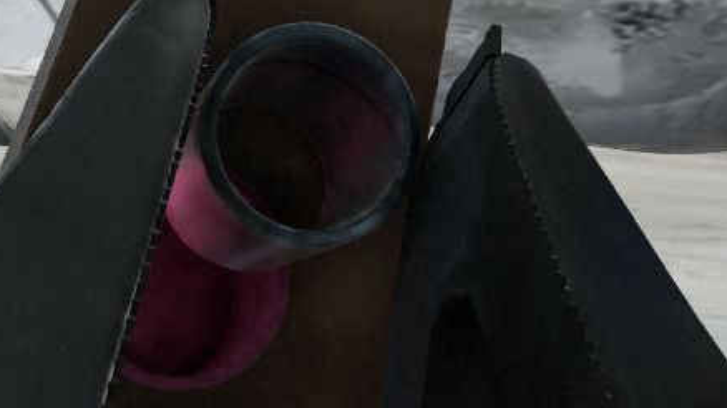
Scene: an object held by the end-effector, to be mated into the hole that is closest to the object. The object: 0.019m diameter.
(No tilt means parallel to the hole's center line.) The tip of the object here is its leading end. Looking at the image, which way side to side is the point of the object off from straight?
Right
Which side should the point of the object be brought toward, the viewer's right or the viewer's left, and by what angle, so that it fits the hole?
The viewer's left, 8°
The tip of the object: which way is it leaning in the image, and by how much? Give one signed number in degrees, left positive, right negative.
-8°
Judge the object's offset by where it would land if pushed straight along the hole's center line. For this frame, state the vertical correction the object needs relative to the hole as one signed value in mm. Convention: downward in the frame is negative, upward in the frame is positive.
-8.7 mm
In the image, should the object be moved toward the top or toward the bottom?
Bottom
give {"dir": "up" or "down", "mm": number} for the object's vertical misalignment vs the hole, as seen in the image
{"dir": "up", "mm": 8.7}
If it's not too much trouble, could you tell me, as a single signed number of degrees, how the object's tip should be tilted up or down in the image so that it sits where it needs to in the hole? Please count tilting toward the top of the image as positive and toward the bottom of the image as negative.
-8°
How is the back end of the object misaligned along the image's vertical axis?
Tilted down
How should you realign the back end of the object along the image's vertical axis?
Tilt it up
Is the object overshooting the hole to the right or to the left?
right
